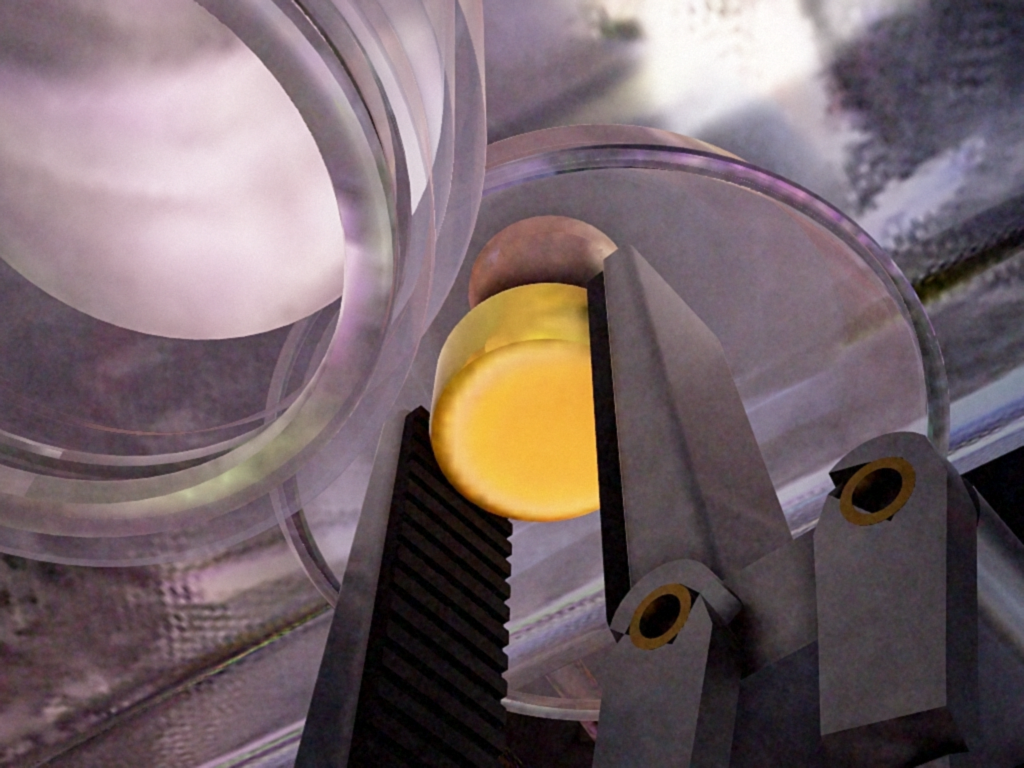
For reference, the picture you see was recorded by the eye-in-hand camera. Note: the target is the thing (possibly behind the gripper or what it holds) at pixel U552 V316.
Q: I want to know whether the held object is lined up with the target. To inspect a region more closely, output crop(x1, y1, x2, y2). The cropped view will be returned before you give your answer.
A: crop(430, 200, 780, 550)
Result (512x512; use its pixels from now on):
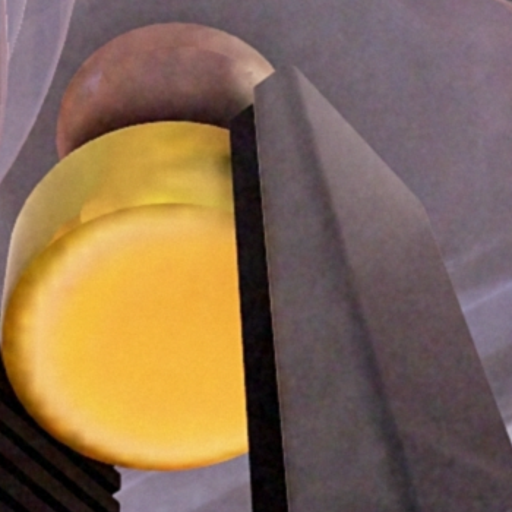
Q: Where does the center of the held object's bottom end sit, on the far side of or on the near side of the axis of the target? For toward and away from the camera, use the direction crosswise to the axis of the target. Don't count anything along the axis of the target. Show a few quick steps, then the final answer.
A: Leading end at [166, 258], target at [178, 171]
Gap along the axis ≈ 5.6 mm
Pushed straight on, it lands at [164, 232]
Its miss has a component of 59.7 px to the far side
Scale that way ≈ 8.89 px/mm
Offset = 59.7 / 8.89 = 6.7 mm
Answer: Far side
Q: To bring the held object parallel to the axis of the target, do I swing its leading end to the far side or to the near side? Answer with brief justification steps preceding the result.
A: If it were straight, the held object would be seen about 29° from end-on
It's seen about 35° from end-on
Its back end leans 35 - 29 = 6° to the far side, so its leading end points to the near side
Answer: Far side
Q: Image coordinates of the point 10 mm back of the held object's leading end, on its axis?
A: [170, 319]
